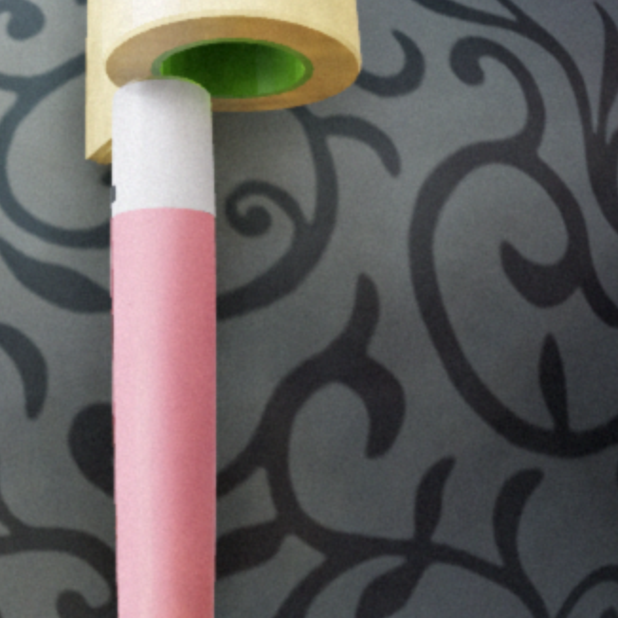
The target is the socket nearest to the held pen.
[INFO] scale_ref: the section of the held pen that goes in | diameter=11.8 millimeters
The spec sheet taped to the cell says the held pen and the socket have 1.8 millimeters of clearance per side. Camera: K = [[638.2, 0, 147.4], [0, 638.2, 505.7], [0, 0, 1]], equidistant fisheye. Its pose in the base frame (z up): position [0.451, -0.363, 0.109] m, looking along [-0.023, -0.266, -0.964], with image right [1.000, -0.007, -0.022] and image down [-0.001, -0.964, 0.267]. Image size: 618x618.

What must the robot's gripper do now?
Move the held pen 8 mm right and 5 mm toward the camera. Then push it straight in.
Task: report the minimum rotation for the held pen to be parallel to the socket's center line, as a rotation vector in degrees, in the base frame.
[2, 0, 0]
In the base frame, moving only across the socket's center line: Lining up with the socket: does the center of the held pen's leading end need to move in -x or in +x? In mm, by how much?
+x, 8 mm
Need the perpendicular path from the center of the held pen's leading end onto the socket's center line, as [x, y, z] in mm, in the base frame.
[7.6, 0.0, 5.6]
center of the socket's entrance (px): (232, 71)
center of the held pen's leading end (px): (161, 90)
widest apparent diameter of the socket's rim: 144 px
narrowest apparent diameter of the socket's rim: 54 px
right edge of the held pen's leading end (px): (210, 90)
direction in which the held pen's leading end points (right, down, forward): [-0.01, -0.97, -0.24]
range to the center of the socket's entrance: 7.4 cm
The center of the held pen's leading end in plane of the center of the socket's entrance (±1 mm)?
yes
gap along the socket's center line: 0 mm
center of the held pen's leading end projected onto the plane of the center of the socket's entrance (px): (161, 88)
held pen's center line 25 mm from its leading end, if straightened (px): (163, 296)
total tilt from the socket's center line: 2 deg
